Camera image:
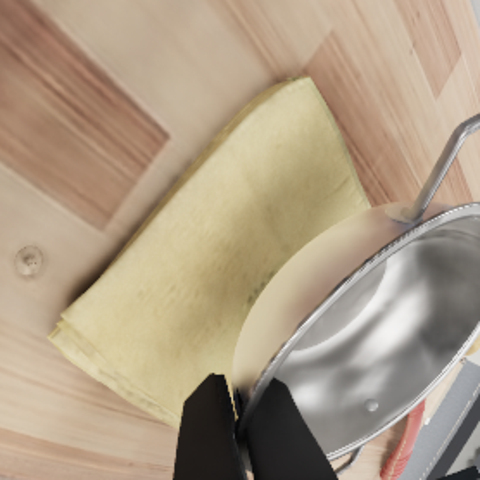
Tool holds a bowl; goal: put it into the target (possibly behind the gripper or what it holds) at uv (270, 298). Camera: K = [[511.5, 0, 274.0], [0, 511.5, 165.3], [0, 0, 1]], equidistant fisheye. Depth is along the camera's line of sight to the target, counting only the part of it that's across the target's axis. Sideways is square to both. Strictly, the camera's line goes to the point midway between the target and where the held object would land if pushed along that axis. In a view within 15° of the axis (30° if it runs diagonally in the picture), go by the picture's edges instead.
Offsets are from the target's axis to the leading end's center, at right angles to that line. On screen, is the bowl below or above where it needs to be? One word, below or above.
above
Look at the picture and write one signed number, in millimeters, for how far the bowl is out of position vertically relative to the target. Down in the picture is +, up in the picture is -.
-10.2 mm
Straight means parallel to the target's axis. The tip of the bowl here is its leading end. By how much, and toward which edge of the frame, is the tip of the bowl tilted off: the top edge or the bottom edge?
15° toward the top edge
